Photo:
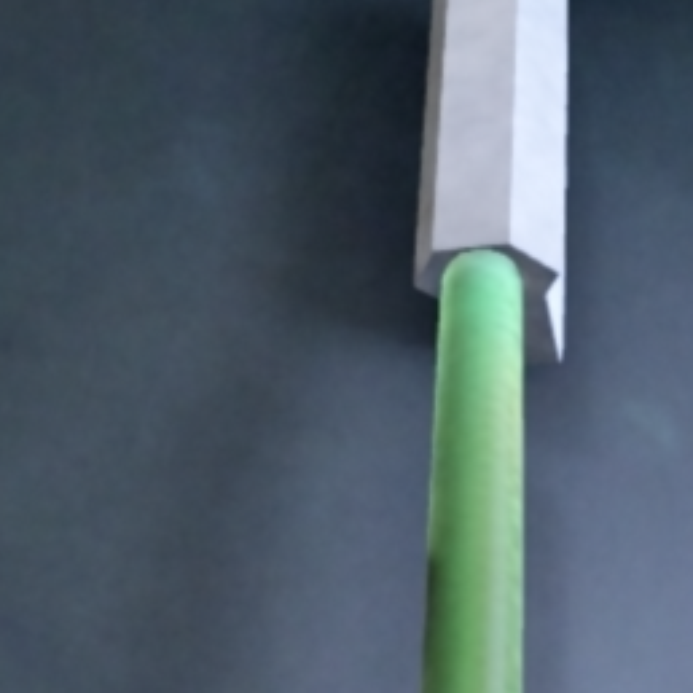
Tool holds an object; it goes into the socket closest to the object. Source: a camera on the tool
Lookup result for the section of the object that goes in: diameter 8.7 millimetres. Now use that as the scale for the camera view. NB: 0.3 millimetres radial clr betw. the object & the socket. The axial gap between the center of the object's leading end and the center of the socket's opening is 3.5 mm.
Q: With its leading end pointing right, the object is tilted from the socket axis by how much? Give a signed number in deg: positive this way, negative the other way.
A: -1
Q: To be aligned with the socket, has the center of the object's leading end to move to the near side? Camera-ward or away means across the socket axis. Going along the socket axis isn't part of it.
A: no
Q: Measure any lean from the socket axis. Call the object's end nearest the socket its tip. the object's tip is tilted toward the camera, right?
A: no
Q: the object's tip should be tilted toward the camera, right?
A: yes
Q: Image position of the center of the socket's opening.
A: (487, 279)
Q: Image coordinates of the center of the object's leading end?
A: (482, 266)
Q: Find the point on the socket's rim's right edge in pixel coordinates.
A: (530, 281)
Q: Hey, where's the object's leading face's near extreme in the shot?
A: (483, 243)
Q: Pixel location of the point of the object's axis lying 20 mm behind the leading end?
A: (478, 416)
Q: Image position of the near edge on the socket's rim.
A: (488, 257)
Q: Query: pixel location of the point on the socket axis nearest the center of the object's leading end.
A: (486, 305)
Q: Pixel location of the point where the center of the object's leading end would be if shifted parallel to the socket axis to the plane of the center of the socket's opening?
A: (483, 239)
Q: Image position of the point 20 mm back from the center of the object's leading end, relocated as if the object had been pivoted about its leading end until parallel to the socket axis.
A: (475, 428)
